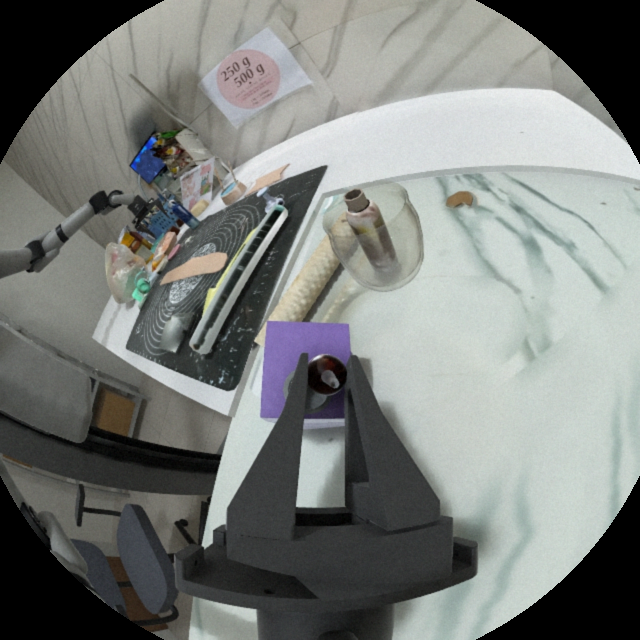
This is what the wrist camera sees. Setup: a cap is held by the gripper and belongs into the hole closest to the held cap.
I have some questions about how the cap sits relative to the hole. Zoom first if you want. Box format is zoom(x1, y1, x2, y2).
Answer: zoom(230, 290, 400, 460)
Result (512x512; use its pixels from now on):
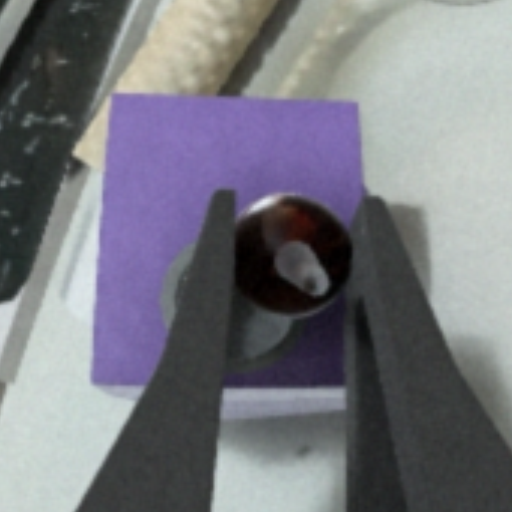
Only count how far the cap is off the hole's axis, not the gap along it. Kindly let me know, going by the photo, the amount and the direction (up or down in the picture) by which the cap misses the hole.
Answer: Up, 8.6 mm
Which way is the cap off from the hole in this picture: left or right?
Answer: right
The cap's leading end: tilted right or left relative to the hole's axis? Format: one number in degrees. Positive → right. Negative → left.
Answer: 1
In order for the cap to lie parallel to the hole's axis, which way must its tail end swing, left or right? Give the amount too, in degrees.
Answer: right, 1°
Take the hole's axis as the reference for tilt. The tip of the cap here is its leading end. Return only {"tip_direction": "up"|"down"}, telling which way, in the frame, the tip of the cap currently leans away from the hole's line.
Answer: {"tip_direction": "up"}
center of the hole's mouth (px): [235, 300]
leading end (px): [283, 248]
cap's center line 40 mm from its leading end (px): [312, 280]
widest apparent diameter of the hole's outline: 122 px
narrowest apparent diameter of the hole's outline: 116 px
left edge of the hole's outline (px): [174, 297]
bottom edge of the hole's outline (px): [234, 359]
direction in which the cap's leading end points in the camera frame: [-0.08, 0.11, 0.99]
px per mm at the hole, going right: 5.4
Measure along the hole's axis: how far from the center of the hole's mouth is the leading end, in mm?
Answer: Hard to tell when looking along the axis: roughly 3 to 18 mm. A look from the side would help.
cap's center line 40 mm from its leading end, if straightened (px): [318, 167]
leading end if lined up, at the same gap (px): [237, 293]
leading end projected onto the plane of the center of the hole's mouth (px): [279, 256]
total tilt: 21°
